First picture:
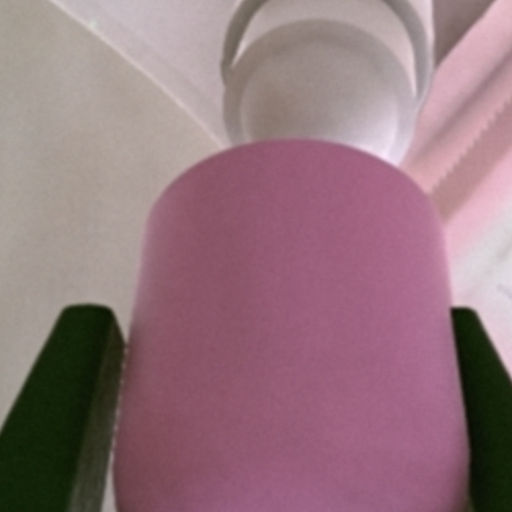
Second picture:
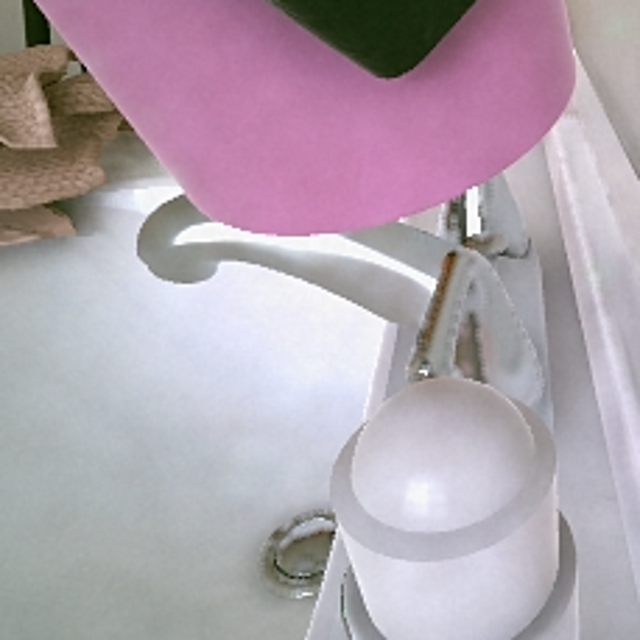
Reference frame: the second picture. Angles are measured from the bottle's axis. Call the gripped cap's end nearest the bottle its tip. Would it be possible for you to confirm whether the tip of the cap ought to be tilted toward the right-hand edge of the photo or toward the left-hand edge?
It ought to be tilted toward the left-hand edge.

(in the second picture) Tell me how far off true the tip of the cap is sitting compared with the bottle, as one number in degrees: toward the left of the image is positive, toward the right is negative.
-13°

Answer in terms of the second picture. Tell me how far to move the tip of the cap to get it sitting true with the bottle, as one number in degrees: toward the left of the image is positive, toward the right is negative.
13°

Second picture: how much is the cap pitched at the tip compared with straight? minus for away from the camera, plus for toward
-10°

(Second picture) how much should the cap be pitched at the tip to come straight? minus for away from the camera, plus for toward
+10°
